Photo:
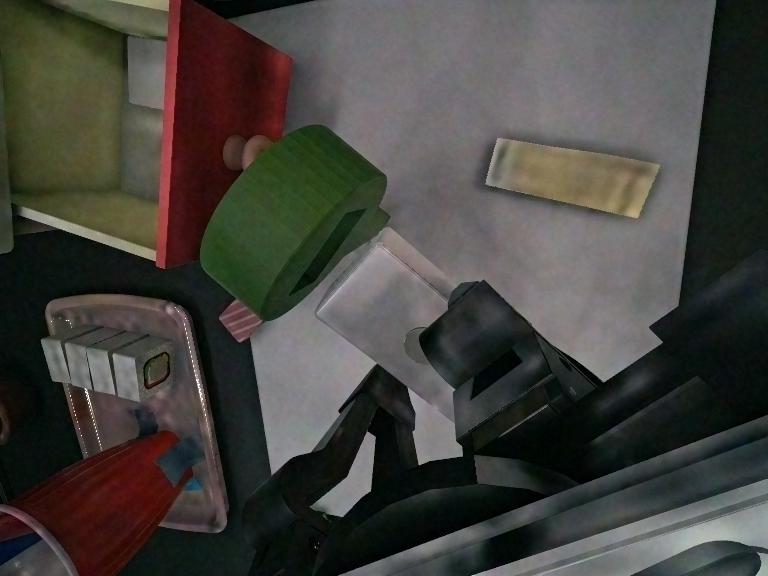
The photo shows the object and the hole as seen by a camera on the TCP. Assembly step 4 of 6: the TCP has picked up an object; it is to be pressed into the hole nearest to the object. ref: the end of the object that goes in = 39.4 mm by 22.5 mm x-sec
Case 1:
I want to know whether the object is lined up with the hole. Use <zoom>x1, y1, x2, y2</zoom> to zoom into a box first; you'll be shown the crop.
<zoom>180, 130, 430, 380</zoom>
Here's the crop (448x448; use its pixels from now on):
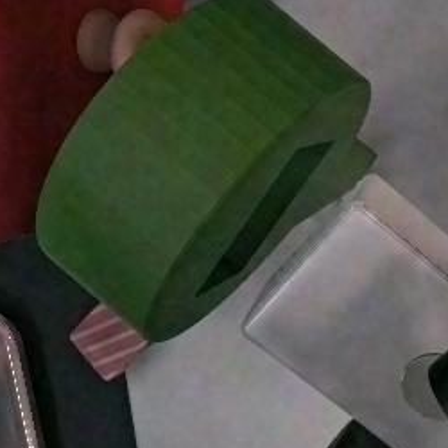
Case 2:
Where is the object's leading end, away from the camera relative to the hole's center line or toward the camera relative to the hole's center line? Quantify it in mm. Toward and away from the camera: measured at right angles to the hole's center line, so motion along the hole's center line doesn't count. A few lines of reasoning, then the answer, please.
Leading end at (302, 247), hole at (266, 217)
Gap along the axis ≈ 13.4 mm
Pushed straight in, it lands at (254, 206)
Its miss has a component of 15.8 px toward the camera
Scale that way ≈ 0.97 px/mm
Offset = 15.8 / 0.97 = 16.3 mm
=> Toward, 16.3 mm
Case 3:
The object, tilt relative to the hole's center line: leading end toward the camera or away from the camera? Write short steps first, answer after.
If it were straight, the object would be seen about 82° from end-on
It's seen about 95° from end-on
Its back end leans 95 - 82 = 13° away from the camera, so its leading end points toward the camera
=> Toward
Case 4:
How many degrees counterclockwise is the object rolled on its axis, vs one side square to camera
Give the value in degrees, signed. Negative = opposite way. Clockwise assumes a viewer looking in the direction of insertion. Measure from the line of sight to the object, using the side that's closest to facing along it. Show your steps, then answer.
Across its leading end, its midline runs from (249, 307) to (362, 181)
Square to the camera, that would run from (244, 318) to (361, 176)
So it's rolled about 24° counterclockwise
=> 24
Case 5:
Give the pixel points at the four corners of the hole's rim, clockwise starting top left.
(297, 148), (336, 139), (241, 271), (192, 299)
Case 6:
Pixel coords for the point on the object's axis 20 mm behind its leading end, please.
(374, 306)
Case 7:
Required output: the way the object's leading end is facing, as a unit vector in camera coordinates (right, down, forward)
[-0.76, -0.63, -0.19]
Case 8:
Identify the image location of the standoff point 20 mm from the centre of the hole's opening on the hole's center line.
(331, 272)
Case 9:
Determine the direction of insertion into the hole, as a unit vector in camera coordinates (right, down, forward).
[-0.77, -0.64, 0.04]
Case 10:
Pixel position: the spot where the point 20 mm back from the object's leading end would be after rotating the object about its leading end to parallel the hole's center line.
(375, 308)
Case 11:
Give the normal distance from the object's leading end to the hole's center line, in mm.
16.3 mm
